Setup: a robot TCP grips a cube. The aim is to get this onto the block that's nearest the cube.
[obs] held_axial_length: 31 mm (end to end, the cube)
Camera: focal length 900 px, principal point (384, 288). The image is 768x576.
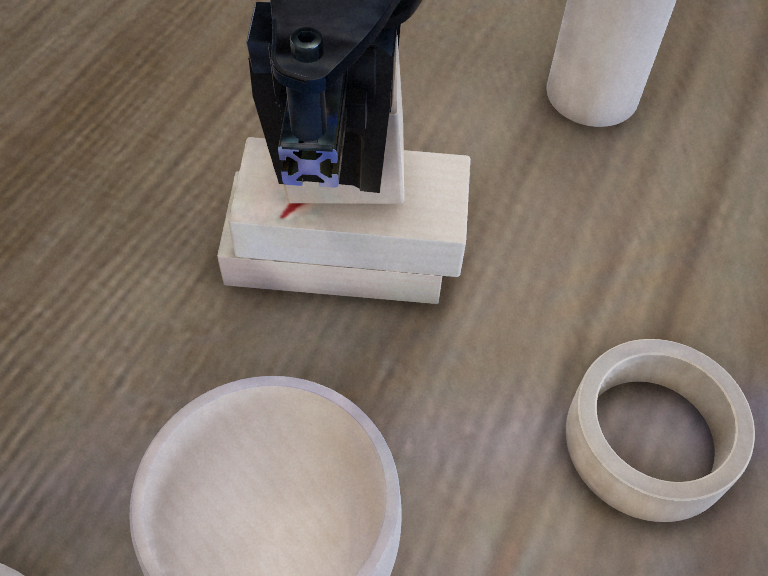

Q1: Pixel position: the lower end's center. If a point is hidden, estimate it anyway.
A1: (346, 161)
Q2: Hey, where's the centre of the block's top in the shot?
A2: (352, 187)
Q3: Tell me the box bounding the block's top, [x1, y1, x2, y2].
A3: [225, 134, 471, 244]
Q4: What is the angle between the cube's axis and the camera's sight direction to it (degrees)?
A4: 42°
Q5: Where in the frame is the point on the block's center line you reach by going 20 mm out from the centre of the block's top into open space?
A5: (352, 133)
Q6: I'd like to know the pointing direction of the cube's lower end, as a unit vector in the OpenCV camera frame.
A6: [0.06, 0.55, 0.84]
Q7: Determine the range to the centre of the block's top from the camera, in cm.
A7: 23.2 cm
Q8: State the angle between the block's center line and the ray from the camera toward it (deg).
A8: 39°
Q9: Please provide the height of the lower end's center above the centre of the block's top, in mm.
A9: 3.5 mm
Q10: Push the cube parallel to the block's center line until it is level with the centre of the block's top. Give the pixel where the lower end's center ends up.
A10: (346, 170)
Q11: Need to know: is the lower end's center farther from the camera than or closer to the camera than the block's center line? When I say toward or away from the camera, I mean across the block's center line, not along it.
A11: farther
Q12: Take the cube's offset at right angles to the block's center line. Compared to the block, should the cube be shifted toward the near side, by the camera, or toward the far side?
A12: Toward the near side, 5.7 mm.
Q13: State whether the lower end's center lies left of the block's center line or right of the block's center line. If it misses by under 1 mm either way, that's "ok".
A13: left
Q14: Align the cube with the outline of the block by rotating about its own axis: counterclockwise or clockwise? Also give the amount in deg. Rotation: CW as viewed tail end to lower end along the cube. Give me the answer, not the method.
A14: clockwise, 3°
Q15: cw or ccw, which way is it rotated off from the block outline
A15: ccw
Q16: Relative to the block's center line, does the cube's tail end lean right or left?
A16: left
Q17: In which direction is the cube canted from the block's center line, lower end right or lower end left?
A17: right
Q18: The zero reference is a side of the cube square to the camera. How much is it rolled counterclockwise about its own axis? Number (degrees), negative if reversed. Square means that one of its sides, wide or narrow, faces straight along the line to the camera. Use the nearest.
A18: -10
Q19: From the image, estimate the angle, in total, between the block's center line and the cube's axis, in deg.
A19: 5°
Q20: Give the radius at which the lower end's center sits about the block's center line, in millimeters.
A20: 5.9 mm
